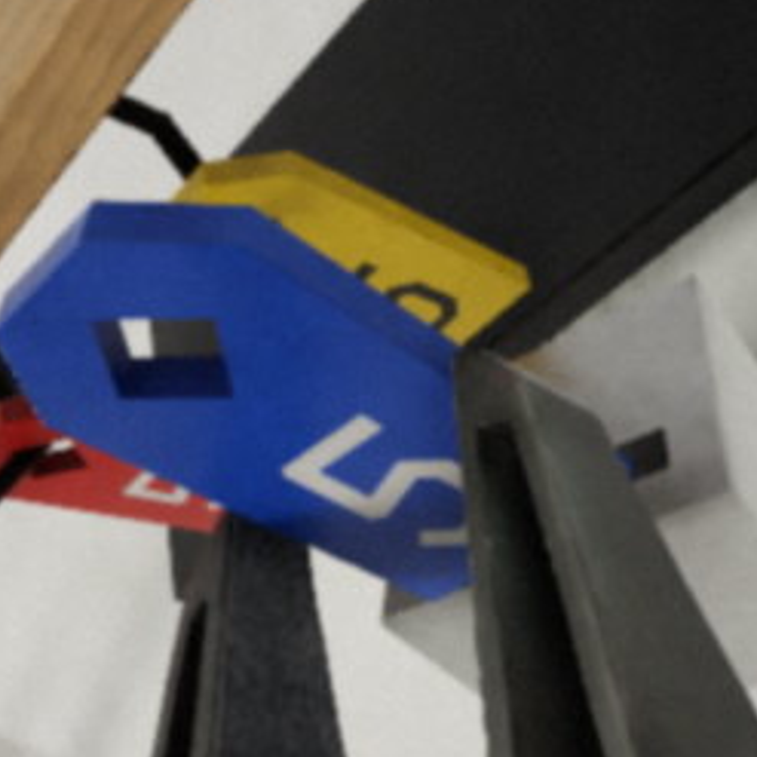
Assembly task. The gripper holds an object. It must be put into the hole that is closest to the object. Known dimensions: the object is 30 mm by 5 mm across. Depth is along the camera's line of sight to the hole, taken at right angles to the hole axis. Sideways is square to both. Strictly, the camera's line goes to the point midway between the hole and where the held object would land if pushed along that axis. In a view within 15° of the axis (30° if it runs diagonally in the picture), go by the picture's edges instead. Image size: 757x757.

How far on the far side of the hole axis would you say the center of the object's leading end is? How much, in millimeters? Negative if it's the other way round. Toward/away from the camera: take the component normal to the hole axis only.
-7.7
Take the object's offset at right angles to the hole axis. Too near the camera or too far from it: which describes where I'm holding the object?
Too near the camera.
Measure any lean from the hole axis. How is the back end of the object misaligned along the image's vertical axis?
Tilted down
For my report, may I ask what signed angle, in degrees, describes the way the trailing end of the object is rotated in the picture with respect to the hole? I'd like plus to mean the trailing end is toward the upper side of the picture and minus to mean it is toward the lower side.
-10.2°
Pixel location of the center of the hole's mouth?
(552, 492)
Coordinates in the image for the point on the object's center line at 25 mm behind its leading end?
(356, 441)
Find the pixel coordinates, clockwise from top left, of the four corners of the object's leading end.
(432, 566), (630, 457), (638, 497), (433, 604)
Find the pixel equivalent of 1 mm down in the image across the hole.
8.2
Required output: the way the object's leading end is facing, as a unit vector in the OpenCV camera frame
[0.69, 0.48, 0.54]
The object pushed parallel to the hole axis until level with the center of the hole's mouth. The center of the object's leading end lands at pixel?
(553, 559)
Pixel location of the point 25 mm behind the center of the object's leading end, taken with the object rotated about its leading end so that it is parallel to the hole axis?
(384, 405)
